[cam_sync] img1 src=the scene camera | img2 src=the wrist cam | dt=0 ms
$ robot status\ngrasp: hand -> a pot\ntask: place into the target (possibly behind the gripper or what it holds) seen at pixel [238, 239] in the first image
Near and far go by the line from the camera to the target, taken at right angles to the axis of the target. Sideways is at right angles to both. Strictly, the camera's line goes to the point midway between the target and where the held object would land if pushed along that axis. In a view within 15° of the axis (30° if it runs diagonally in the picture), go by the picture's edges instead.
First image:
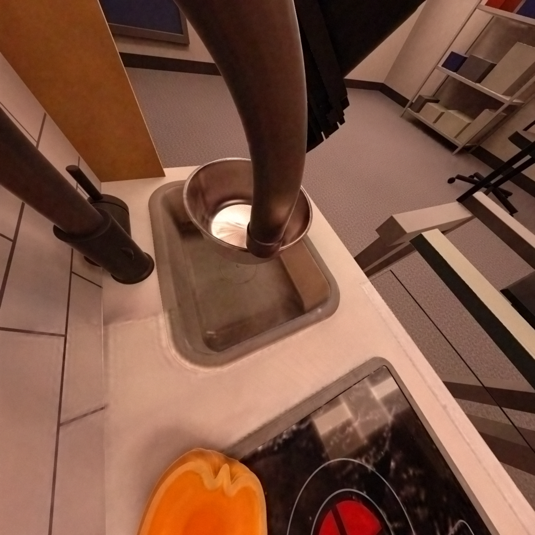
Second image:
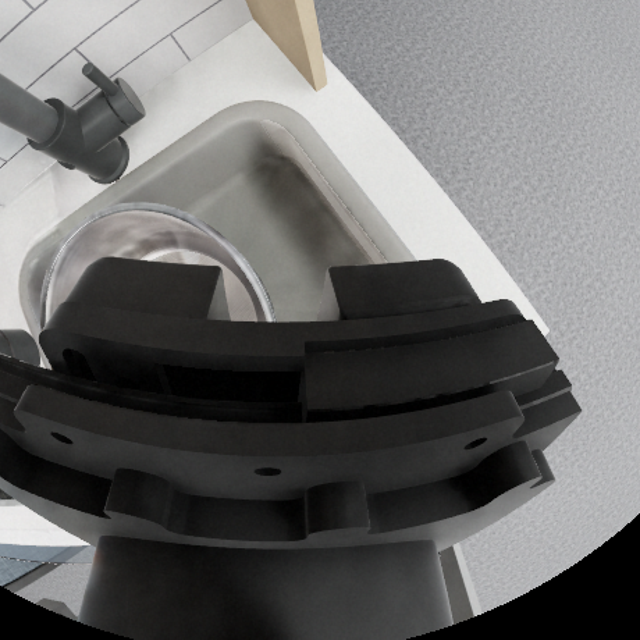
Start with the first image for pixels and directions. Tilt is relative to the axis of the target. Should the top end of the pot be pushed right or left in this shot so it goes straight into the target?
Left.
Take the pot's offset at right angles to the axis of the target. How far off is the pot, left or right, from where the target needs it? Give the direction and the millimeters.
9 mm right
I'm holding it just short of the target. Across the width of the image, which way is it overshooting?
To the right.
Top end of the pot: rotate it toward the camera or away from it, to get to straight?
Away
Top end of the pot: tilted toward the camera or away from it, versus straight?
Toward
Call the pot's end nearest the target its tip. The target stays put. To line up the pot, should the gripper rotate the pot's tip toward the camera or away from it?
Rotate the tip 2° toward the camera.
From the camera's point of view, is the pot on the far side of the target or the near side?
The far side
